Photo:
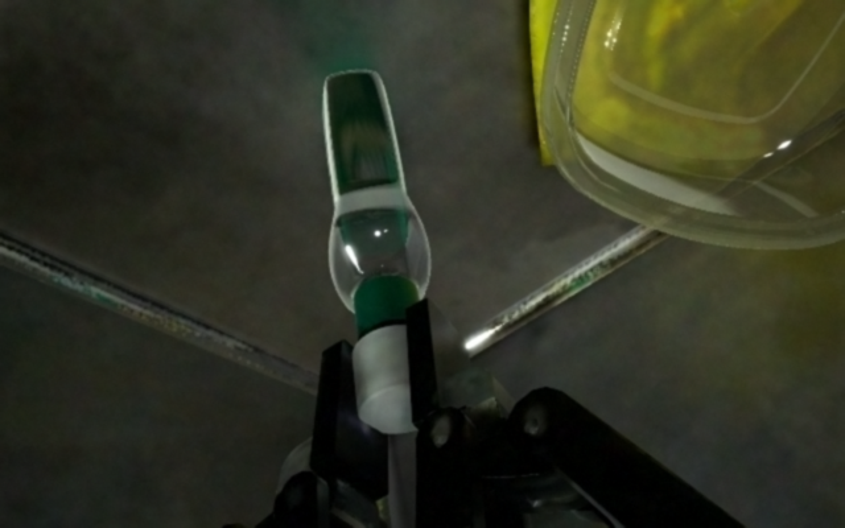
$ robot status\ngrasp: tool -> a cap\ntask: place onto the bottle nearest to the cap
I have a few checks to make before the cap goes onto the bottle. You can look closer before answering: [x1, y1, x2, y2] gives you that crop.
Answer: [260, 260, 450, 450]
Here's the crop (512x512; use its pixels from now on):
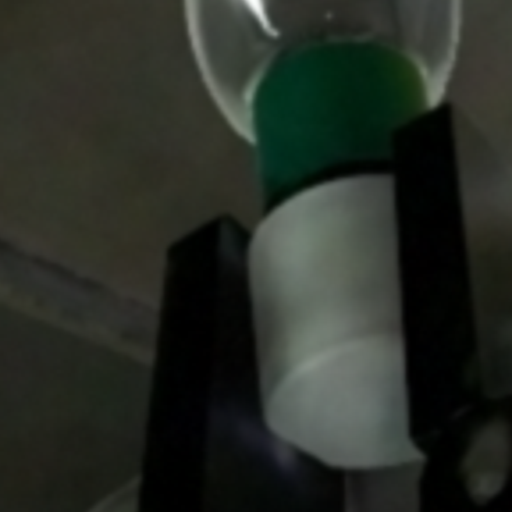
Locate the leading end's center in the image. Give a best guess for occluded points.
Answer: (360, 246)
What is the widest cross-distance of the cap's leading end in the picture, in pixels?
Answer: 225
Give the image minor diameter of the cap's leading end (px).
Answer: 135
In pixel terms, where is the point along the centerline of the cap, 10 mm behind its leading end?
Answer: (373, 329)
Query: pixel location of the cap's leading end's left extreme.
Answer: (248, 265)
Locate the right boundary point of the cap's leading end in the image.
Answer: (471, 227)
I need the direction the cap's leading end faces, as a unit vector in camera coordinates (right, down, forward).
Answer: [-0.17, -0.69, 0.71]
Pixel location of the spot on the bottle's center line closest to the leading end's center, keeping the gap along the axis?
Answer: (366, 269)
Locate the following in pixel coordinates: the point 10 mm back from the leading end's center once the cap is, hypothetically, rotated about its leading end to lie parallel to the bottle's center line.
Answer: (373, 330)
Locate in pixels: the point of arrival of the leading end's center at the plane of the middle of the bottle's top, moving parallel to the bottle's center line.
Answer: (351, 191)
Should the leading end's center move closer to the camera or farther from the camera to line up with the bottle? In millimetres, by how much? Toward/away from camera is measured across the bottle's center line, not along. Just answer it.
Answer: 4 mm farther
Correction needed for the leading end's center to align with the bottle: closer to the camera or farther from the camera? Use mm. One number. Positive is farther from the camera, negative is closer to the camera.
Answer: 4
